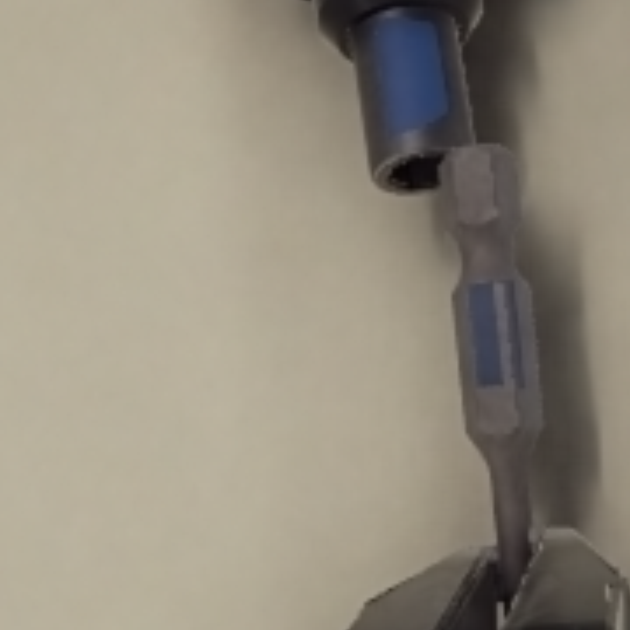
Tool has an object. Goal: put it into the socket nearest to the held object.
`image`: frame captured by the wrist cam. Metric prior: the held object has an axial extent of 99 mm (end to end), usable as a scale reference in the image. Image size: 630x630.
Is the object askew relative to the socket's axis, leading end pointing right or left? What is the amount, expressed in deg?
right, 3°
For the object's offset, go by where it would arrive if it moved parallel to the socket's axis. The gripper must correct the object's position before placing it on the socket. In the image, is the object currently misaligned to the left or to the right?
To the right
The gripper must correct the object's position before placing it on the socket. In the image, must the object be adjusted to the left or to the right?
To the left
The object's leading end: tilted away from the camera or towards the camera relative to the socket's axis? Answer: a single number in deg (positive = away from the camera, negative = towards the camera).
-11
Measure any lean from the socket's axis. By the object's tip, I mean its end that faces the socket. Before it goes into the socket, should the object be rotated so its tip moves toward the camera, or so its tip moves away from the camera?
It should be rotated so its tip moves away from the camera.
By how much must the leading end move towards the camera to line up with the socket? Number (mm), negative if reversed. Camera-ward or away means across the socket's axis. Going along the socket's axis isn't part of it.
-5.0
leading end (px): [475, 150]
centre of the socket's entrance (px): [425, 173]
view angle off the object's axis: 77°
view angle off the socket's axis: 66°
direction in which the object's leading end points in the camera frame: [-0.10, -0.99, 0.02]
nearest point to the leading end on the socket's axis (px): [426, 181]
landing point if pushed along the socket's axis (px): [474, 142]
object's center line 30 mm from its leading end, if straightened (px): [529, 474]
